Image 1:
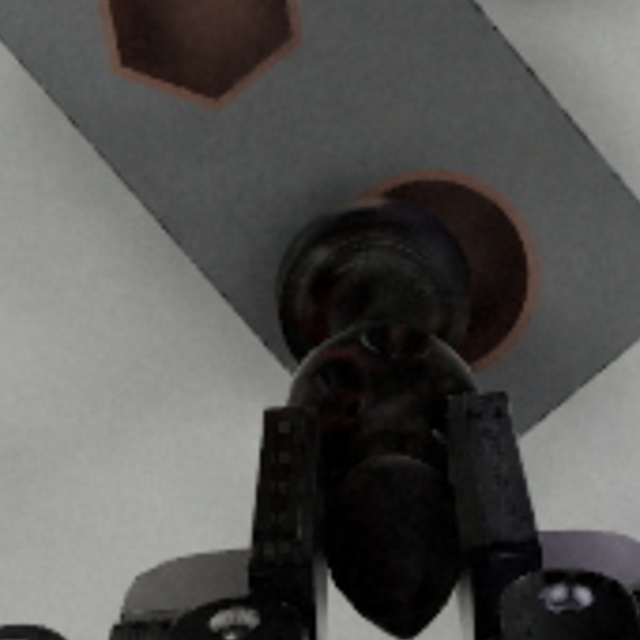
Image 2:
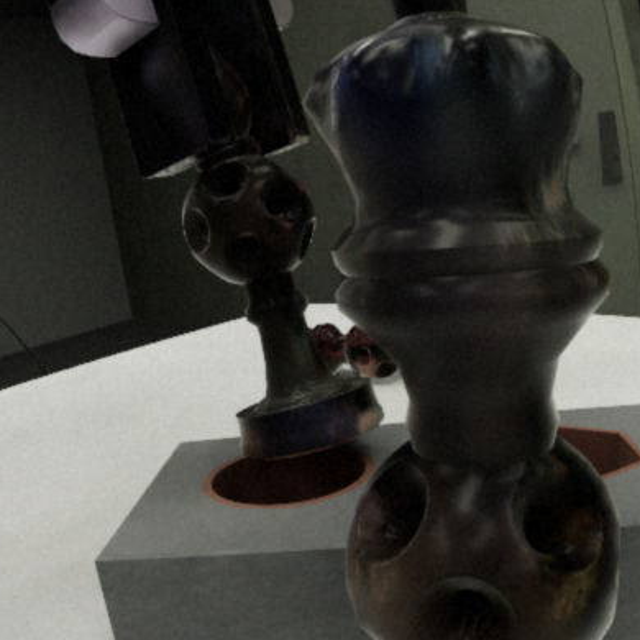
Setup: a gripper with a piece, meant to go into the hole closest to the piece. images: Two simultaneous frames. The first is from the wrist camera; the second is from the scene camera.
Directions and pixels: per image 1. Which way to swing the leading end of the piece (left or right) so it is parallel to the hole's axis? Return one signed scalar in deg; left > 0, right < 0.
-1
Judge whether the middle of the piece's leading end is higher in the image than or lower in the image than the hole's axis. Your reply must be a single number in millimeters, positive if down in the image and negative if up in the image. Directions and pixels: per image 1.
0.6
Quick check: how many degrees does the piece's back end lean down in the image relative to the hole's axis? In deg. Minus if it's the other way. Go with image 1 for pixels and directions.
11
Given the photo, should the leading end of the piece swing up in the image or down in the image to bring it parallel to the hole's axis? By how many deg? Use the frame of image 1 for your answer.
down, 11°
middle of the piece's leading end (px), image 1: (374, 287)
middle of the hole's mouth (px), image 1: (430, 277)
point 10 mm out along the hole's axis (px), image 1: (433, 290)
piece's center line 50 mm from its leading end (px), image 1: (379, 445)
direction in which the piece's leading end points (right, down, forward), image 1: [-0.07, -0.27, 0.96]
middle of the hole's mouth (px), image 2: (288, 473)
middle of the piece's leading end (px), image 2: (314, 437)
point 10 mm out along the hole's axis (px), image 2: (281, 425)
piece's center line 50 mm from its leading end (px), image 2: (244, 201)
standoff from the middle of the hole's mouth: 4.4 mm
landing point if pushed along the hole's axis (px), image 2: (316, 458)
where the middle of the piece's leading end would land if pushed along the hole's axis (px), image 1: (373, 281)
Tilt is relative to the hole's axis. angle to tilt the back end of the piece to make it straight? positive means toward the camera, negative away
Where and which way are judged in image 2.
+8°
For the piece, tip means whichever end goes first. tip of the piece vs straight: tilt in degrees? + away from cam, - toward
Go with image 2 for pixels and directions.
-8°
